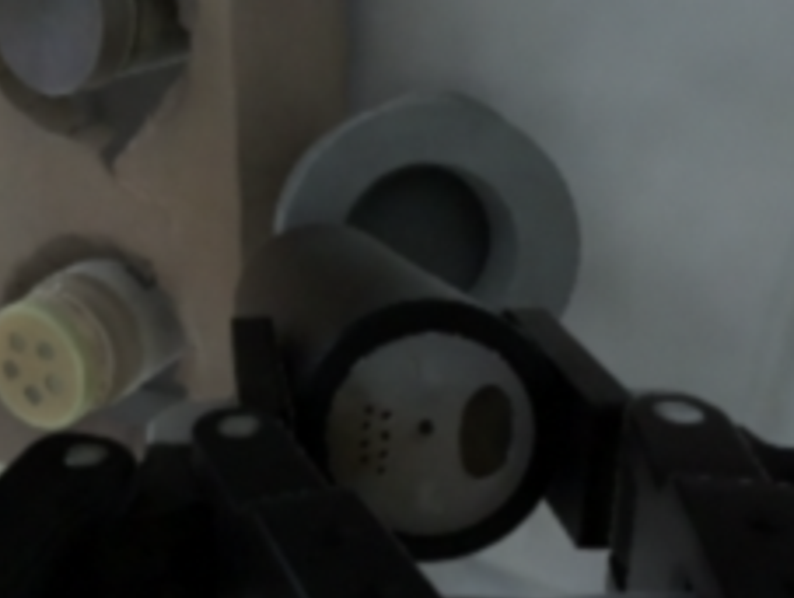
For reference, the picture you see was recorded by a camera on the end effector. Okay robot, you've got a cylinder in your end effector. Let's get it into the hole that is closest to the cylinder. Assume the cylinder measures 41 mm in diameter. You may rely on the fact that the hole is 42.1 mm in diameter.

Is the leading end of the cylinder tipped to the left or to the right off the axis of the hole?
Left
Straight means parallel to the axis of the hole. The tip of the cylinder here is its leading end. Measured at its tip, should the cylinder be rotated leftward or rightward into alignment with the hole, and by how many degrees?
Rightward, 4°
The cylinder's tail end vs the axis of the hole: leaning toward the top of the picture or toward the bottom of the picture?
Down
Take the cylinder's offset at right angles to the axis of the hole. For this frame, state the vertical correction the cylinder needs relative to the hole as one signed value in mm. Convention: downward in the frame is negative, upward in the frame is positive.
+13 mm
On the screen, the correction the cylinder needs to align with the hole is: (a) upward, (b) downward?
(a) upward
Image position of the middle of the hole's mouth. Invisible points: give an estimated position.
(428, 250)
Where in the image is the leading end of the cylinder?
(321, 310)
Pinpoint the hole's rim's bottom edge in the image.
(425, 336)
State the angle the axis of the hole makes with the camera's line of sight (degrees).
12°
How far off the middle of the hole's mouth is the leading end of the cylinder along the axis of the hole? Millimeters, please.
Unclear when looking along the axis: about 0 to 17 mm. A side view would help.
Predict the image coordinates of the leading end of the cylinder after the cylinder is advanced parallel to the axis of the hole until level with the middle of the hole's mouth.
(317, 301)
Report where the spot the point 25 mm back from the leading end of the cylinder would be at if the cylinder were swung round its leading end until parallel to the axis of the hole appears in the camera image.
(330, 329)
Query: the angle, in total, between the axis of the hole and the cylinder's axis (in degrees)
5°
